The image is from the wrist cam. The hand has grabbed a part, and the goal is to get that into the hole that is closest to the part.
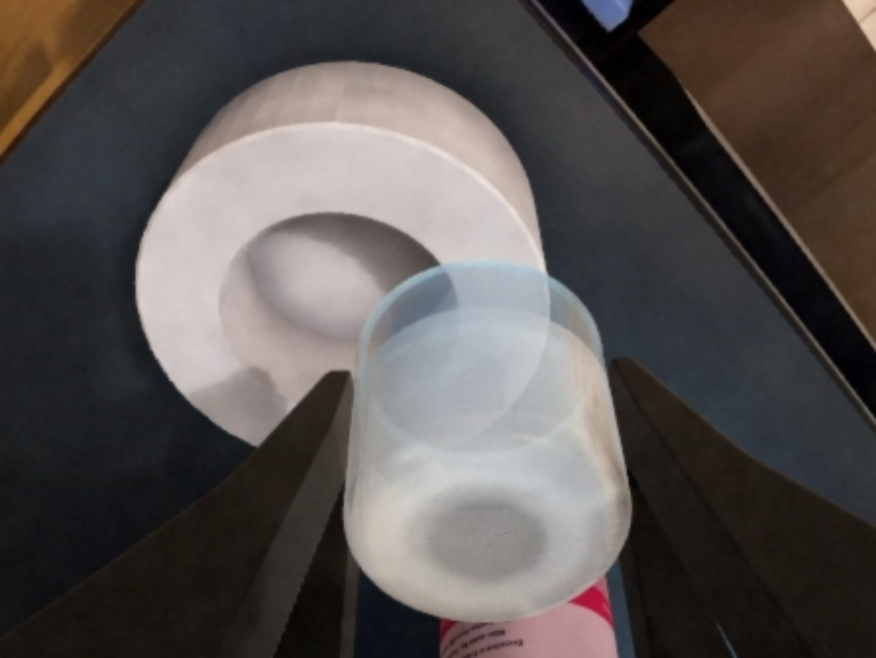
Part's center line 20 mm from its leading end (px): [484, 456]
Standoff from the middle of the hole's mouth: 14.0 mm
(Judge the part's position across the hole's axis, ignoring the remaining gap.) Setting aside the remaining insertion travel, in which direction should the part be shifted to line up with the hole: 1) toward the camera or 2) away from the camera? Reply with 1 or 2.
2
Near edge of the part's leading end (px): [492, 257]
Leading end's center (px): [479, 366]
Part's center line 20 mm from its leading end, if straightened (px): [483, 464]
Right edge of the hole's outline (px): [460, 328]
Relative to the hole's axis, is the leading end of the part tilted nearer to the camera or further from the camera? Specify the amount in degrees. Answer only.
4° further
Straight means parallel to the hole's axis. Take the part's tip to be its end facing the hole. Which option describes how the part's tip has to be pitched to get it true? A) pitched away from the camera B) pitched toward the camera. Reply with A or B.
B
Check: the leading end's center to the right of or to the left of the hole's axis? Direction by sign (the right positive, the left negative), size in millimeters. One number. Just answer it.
21.6
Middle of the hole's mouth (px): [338, 319]
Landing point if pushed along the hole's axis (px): [477, 311]
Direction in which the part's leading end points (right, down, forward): [-0.01, -0.38, 0.93]
